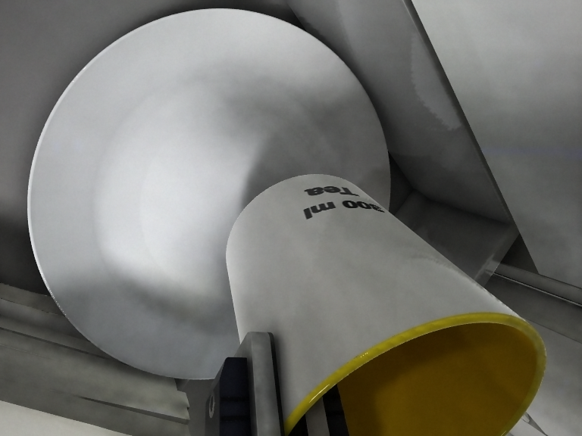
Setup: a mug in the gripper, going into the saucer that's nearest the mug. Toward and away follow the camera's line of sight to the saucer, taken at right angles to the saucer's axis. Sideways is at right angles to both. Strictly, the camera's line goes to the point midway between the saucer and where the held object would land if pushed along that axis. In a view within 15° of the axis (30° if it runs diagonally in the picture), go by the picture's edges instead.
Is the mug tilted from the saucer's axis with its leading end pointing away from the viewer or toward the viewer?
Away
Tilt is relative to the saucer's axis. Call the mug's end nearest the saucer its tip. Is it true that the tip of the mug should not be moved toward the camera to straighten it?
No
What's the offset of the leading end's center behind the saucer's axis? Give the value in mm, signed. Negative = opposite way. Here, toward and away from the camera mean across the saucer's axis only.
23.2
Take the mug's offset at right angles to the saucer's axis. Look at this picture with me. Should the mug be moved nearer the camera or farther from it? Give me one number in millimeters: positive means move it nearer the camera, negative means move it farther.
+23.2 mm
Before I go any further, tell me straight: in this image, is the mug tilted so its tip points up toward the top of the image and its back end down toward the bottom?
Yes
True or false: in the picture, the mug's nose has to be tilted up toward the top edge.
False
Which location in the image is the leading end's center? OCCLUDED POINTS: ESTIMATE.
[305, 247]
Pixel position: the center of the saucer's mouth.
[256, 214]
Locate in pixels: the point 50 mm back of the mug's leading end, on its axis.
[345, 316]
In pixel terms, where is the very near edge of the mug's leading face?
[241, 209]
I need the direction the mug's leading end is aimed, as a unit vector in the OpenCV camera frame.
[-0.27, -0.45, 0.85]
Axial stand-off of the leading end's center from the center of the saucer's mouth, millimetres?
19.6 mm
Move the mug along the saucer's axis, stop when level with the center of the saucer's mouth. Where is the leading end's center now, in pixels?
[287, 236]
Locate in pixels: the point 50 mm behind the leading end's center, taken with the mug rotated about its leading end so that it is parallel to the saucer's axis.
[372, 286]
